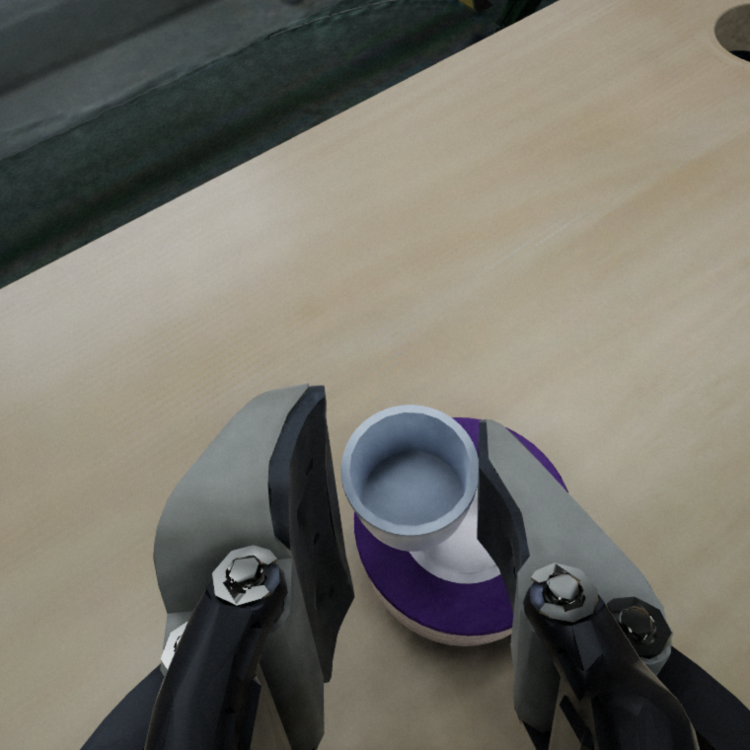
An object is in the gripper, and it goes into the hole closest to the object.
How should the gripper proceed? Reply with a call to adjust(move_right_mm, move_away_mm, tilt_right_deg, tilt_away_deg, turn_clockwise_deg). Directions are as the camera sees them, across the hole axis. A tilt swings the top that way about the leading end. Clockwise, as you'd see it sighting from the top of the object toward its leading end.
adjust(12.8, 1.5, 0, -1, 0)
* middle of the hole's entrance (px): (462, 516)
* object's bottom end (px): (412, 500)
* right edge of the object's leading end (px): (464, 504)
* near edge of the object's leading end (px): (408, 552)
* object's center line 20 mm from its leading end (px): (409, 471)
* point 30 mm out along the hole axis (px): (469, 479)
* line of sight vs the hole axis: 16 degrees
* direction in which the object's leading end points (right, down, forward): [0.09, 0.50, 0.86]
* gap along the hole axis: 15.5 mm
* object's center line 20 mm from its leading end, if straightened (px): (410, 473)
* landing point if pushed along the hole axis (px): (413, 518)
